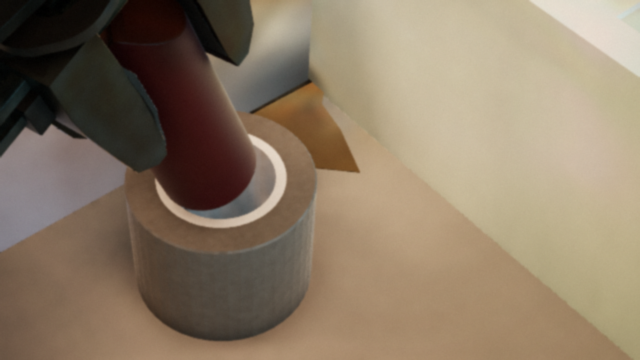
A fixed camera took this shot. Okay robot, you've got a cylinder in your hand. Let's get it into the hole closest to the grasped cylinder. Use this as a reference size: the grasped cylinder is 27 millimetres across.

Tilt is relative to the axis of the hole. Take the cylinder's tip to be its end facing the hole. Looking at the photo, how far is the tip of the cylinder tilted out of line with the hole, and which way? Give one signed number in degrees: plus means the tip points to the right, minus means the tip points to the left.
16°

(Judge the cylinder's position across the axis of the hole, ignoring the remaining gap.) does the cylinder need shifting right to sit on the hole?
yes

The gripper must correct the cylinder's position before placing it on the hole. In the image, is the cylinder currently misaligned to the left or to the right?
To the left

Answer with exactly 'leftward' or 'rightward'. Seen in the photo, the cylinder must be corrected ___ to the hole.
rightward

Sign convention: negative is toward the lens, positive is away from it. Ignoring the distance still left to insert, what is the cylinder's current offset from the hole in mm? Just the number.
-3.6

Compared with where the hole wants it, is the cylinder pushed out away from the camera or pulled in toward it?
Pulled in

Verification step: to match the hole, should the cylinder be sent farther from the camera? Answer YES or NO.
YES

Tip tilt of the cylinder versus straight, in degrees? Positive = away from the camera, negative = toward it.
+10°
